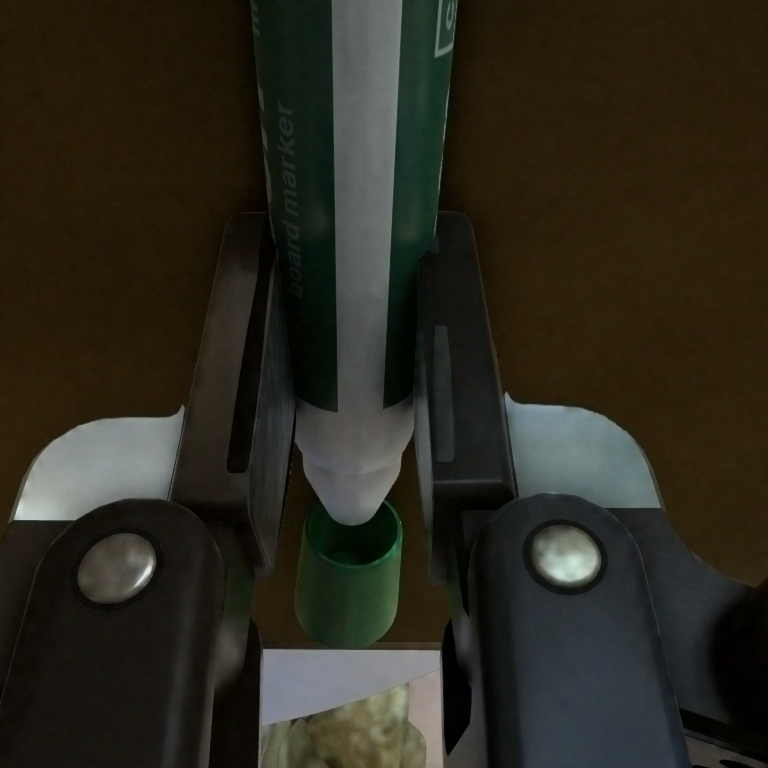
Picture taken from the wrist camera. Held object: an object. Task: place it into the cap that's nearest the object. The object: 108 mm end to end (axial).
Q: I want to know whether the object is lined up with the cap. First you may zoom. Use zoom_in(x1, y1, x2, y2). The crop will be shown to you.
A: zoom_in(120, 180, 500, 560)
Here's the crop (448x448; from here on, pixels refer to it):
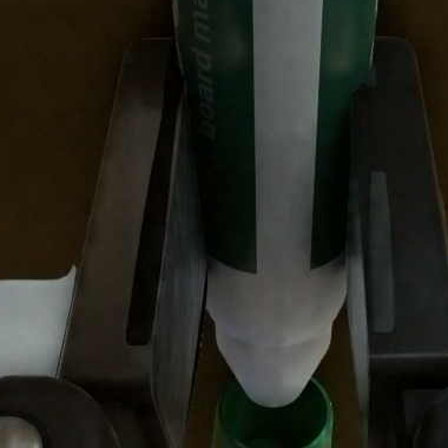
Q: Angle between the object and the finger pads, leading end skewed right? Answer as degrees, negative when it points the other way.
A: -1
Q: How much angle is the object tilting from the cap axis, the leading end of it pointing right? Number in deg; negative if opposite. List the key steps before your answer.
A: Leading end at (273, 382)
30 mm back along its center line: (274, 207)
If it were straight, that would be at (290, 208)
The difference has a component of 15.7 px left
At about 9.24 px/mm, that's 15.7 / 9.24 = 1.7 mm
Its tail end leans asin(1.7 / 30) = 3° that way, so its leading end points right
=> 3
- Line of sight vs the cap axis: 37 degrees
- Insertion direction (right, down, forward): [-0.09, 0.75, 0.65]
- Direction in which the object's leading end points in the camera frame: [-0.04, 0.76, 0.65]
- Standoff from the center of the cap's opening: 5.4 mm
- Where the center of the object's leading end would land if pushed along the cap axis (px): (271, 407)
